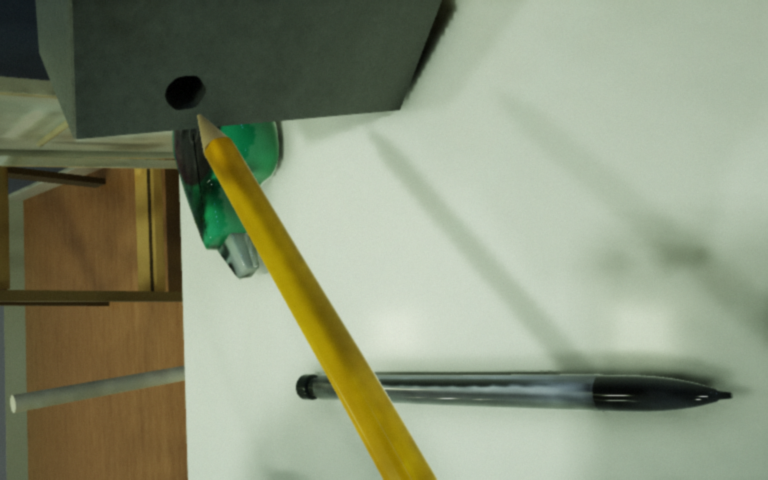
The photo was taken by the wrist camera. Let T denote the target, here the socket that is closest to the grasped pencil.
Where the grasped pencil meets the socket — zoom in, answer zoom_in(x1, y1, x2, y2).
zoom_in(90, 10, 310, 230)
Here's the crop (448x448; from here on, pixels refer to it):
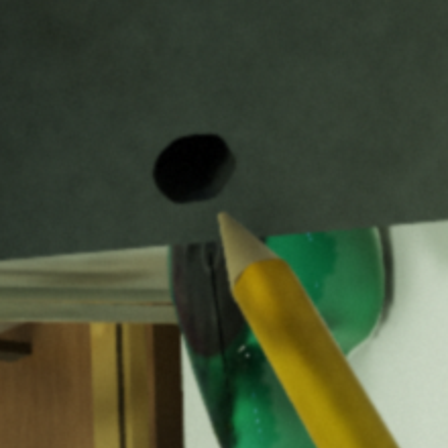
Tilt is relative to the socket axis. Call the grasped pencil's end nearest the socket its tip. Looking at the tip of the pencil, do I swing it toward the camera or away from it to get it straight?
Toward
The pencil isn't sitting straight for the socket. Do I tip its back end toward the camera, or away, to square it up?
Away
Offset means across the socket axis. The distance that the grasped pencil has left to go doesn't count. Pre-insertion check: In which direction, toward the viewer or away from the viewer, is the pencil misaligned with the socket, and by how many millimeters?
Toward the viewer, 3.4 mm
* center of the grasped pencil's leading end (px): (221,213)
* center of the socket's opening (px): (195,169)
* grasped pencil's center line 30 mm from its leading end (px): (318,378)
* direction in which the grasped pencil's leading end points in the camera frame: [-0.49, -0.67, 0.57]
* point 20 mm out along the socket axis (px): (255,273)
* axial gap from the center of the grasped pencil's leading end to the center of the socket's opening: 12.7 mm
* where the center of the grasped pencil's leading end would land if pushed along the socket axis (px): (184,148)
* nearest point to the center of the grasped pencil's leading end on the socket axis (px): (232,234)
